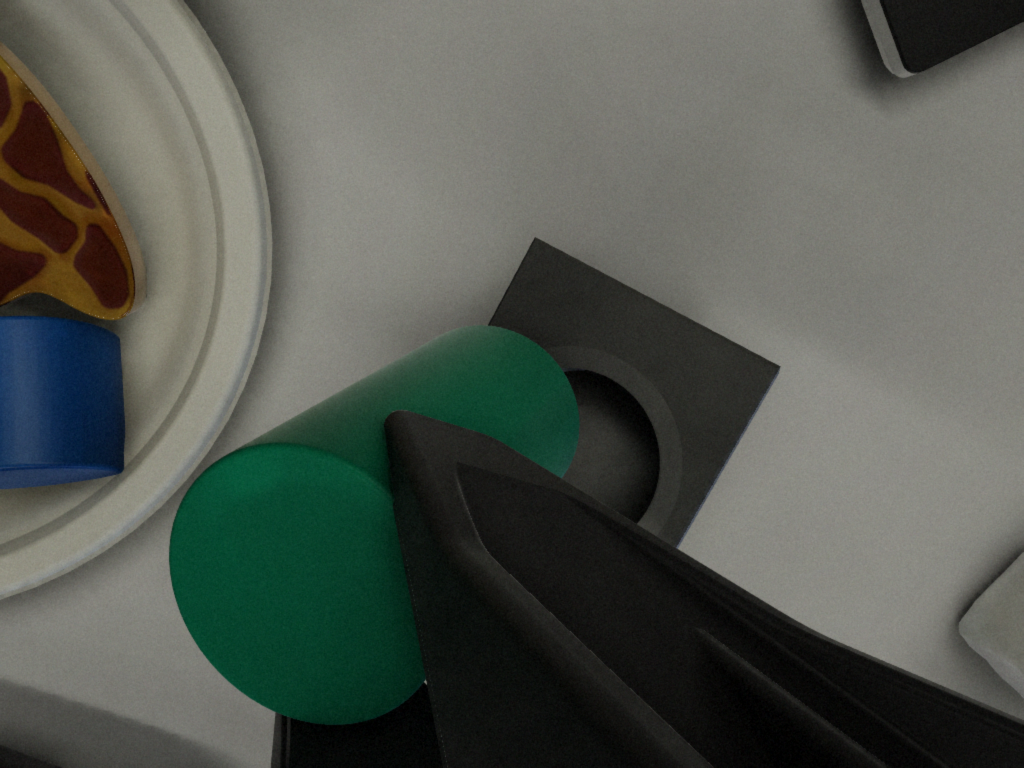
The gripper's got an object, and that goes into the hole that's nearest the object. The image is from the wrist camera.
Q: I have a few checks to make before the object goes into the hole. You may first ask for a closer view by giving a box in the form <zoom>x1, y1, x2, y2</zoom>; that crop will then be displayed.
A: <zoom>180, 160, 710, 690</zoom>
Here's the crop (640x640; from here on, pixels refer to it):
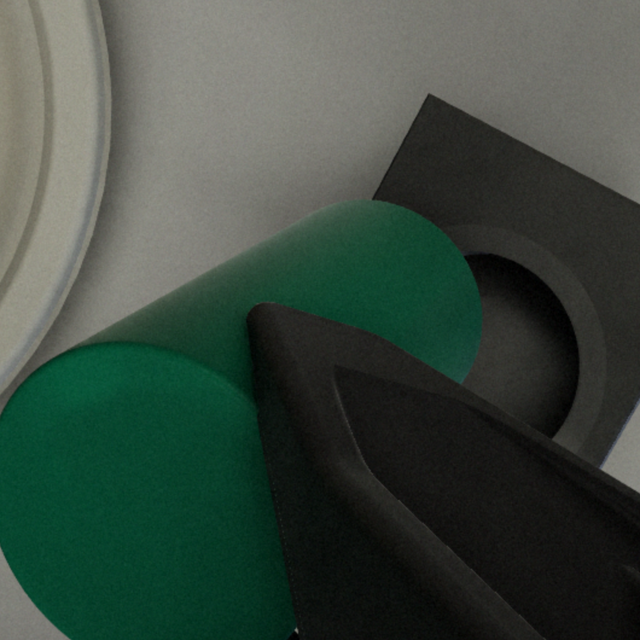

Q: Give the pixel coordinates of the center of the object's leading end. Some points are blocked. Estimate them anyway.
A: (371, 311)

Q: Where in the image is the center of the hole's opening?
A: (466, 362)

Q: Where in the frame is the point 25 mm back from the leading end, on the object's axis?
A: (300, 376)

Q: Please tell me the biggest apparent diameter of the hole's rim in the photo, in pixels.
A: 226

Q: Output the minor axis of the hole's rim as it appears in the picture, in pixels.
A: 218

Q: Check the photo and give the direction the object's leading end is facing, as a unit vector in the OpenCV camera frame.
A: [0.28, -0.25, 0.93]

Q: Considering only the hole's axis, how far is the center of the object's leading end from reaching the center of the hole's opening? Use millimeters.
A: Hard to tell when looking along the axis: roughly 10 to 26 mm. A side view would settle it.

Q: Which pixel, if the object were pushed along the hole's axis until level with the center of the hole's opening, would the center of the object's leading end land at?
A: (404, 310)

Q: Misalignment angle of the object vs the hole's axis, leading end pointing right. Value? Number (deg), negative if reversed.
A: 1

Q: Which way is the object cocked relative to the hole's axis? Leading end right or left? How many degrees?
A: 1 degree right

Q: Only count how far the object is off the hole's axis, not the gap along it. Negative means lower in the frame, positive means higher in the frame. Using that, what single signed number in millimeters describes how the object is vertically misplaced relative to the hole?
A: +7.3 mm

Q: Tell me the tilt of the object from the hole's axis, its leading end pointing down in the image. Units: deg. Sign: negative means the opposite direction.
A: -16

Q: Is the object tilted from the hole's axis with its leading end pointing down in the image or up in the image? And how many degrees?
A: 16 degrees up
